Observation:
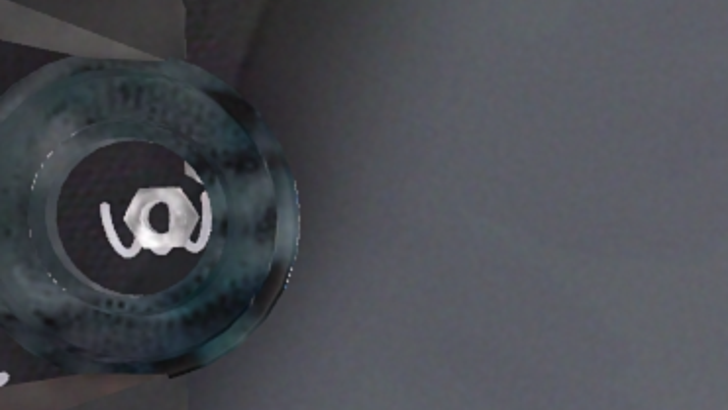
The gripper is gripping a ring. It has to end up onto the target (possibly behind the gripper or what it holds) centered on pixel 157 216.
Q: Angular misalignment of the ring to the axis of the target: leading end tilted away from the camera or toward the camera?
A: Away

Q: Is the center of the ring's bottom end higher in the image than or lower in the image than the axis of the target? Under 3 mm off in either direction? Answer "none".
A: none

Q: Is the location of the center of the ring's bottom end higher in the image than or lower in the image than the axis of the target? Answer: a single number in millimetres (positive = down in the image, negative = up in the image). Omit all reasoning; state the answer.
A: 0.4

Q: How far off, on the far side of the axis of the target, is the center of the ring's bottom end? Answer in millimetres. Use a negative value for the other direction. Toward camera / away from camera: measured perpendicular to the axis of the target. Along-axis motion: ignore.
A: 1.8

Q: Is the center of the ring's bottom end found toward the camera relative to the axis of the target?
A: No

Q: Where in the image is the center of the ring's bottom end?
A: (137, 218)

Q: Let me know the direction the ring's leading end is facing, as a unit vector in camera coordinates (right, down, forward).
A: [-0.14, -0.08, 0.99]

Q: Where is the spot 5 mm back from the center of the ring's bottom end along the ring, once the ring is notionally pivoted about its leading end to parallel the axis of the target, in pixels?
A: (127, 218)

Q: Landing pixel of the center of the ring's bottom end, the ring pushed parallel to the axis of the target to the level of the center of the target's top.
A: (145, 218)

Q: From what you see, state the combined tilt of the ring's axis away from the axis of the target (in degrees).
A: 2.7
